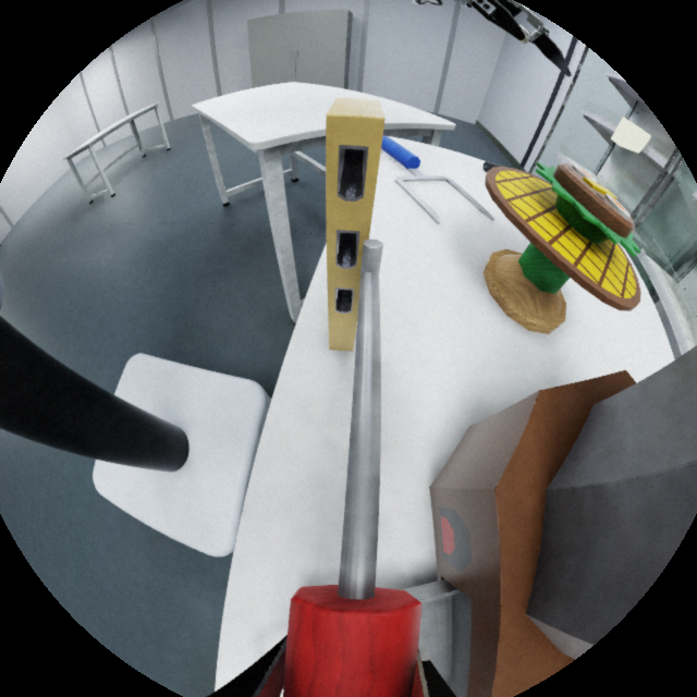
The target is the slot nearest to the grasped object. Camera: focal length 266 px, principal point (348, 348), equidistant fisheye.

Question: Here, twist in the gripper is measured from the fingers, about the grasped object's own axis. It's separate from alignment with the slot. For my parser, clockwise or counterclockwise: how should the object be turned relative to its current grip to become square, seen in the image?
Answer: counterclockwise
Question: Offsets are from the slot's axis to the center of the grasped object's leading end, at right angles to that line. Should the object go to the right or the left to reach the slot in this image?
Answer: The left
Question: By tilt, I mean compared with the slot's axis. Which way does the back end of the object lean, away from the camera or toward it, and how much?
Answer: Toward the camera, 12 degrees.
